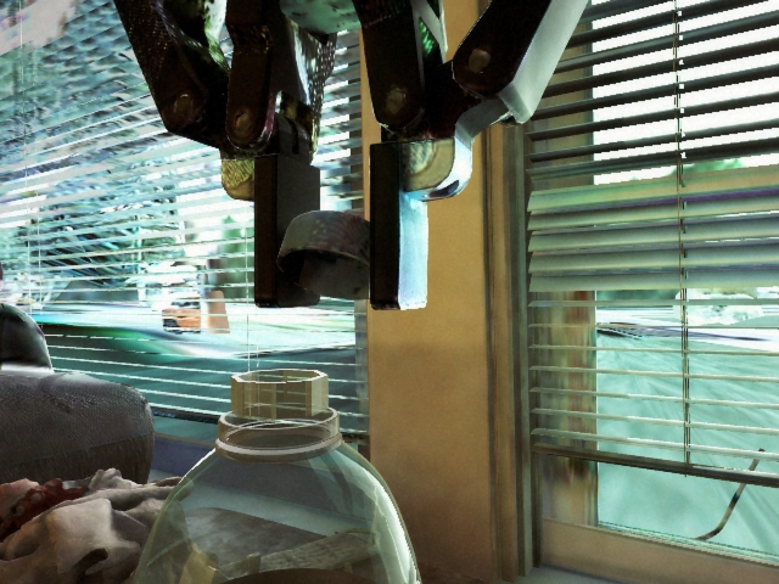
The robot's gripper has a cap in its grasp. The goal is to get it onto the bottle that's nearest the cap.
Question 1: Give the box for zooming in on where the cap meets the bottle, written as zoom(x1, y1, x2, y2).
zoom(150, 140, 490, 480)
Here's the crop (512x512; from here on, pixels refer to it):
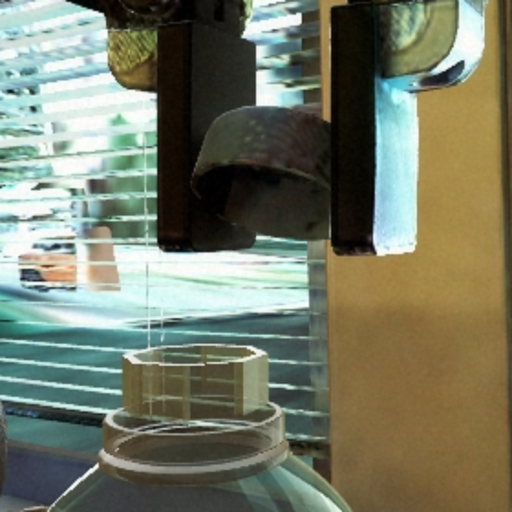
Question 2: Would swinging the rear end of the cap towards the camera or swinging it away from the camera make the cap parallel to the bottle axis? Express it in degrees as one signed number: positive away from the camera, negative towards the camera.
-24
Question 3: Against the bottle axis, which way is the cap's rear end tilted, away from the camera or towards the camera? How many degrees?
Away, 24 deg
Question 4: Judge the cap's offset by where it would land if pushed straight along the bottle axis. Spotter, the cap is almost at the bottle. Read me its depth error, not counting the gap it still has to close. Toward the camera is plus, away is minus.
-6.0 mm
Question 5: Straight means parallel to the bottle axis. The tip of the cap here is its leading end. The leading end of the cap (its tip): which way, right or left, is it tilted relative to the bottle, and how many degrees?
Left, 14°
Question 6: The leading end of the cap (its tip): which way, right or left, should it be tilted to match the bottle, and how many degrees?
Right, 14°
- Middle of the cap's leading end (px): (273, 204)
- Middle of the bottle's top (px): (195, 354)
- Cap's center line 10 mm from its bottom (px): (286, 151)
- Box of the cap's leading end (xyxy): [190, 160, 356, 241]
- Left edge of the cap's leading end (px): (190, 186)
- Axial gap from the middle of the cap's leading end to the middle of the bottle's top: 22.5 mm
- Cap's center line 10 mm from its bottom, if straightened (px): (273, 141)
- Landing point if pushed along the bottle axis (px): (274, 346)
